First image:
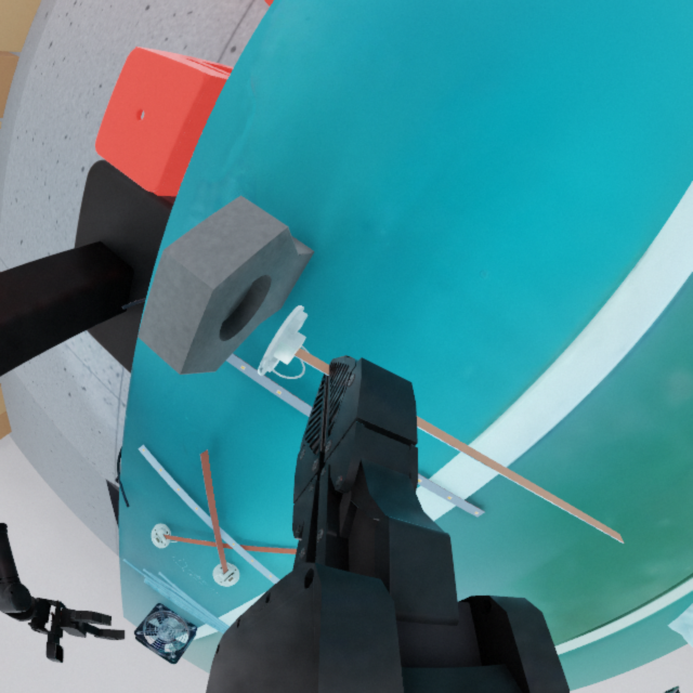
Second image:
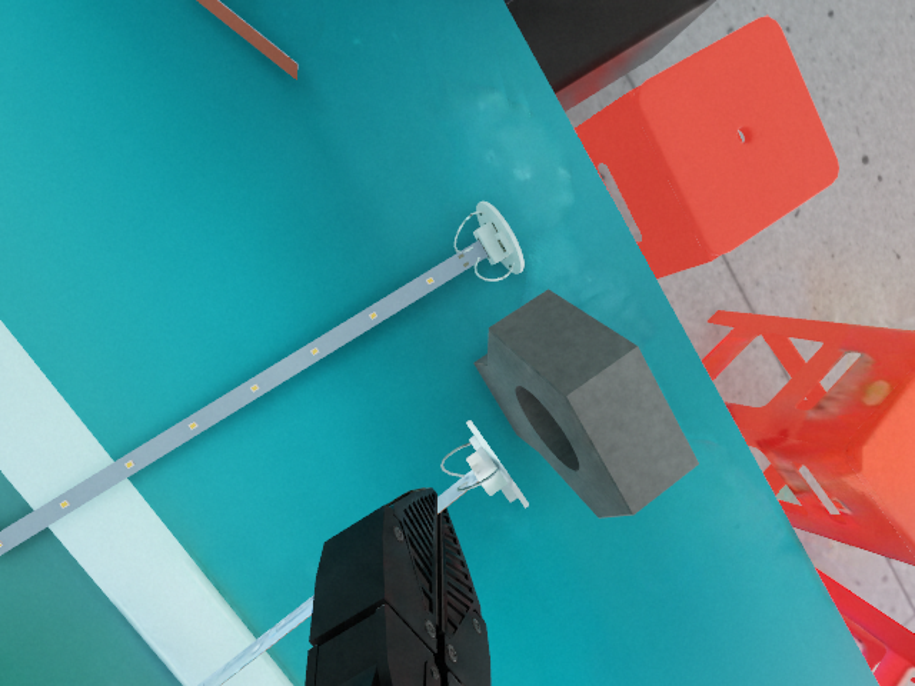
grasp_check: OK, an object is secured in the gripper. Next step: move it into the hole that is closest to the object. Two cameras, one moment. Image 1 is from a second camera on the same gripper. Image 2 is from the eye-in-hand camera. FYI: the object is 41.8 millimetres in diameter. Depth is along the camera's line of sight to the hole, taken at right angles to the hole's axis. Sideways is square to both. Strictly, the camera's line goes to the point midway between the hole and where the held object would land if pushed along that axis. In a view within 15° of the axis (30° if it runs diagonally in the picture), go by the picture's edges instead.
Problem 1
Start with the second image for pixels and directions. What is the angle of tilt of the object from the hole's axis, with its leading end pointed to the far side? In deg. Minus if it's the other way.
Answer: -6
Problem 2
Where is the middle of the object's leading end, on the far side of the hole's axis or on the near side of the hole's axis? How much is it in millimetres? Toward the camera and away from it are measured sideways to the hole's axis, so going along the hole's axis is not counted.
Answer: Near side, 2.9 mm
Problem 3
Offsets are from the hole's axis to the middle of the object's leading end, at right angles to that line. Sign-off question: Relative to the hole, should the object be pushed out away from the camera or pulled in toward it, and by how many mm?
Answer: Out away from the camera, 2.9 mm
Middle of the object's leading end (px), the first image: (279, 339)
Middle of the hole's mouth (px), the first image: (246, 308)
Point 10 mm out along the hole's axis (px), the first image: (260, 319)
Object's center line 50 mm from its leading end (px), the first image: (360, 389)
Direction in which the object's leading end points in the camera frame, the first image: [-0.85, -0.52, -0.04]
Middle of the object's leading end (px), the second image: (499, 461)
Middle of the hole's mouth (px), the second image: (545, 428)
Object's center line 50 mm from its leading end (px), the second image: (400, 533)
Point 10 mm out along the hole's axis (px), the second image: (527, 441)
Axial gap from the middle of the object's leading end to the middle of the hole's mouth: 25.1 mm
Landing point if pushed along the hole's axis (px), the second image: (546, 427)
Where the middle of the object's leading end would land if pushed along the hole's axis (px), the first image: (242, 311)
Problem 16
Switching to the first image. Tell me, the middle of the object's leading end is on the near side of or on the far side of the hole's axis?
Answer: Near side
